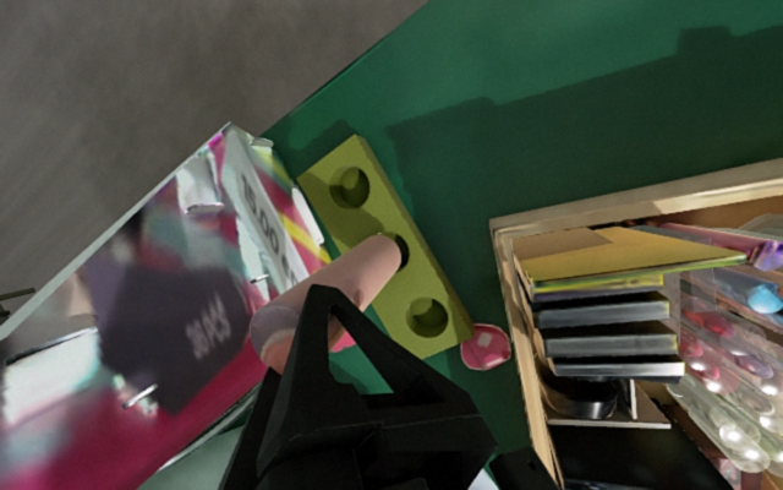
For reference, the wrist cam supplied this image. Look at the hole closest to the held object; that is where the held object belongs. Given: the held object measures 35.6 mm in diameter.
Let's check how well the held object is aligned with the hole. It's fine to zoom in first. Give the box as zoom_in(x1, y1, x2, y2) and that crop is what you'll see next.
zoom_in(320, 190, 450, 320)
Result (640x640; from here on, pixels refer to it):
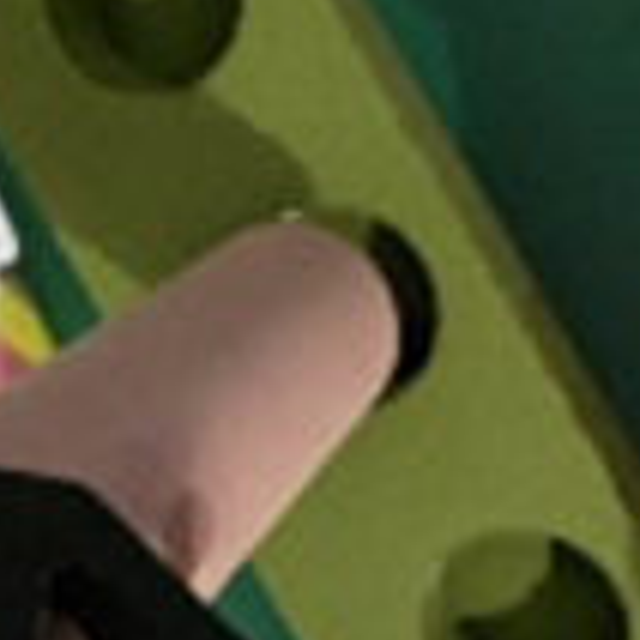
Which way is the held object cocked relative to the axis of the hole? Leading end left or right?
right
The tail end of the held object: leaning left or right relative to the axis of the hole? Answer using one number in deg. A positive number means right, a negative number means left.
-2
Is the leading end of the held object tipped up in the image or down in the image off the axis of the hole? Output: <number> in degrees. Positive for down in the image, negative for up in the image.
-4
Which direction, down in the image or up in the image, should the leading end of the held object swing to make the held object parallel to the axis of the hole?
down
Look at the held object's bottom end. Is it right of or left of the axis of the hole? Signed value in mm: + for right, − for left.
-1.3
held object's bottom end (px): (296, 325)
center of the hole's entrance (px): (333, 311)
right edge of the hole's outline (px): (439, 318)
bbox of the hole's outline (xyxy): [232, 206, 437, 415]
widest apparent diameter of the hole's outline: 216 px
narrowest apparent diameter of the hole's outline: 201 px
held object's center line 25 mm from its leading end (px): (242, 373)
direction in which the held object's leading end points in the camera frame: [0.29, -0.26, 0.92]
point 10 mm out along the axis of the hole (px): (317, 324)
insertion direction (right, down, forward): [0.26, -0.18, 0.95]
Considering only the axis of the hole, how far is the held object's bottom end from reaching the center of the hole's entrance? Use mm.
Hard to tell from this far: about 3 to 31 mm. A closer look would settle it.
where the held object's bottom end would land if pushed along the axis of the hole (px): (326, 302)
